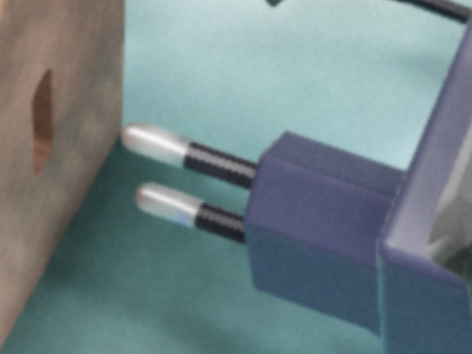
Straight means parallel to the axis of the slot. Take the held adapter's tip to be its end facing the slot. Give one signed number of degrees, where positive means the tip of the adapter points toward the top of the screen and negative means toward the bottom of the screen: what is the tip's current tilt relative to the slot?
-4.4
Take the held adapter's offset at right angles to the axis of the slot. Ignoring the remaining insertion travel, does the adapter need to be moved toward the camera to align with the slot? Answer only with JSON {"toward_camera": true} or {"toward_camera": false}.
{"toward_camera": true}
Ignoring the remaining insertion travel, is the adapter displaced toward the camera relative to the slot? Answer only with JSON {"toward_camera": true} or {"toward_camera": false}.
{"toward_camera": false}
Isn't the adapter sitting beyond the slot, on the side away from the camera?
Yes
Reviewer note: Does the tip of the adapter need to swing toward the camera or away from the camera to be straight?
The tip needs to swing 3.3° toward the camera.
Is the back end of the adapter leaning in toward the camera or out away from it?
toward
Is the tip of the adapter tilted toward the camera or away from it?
away
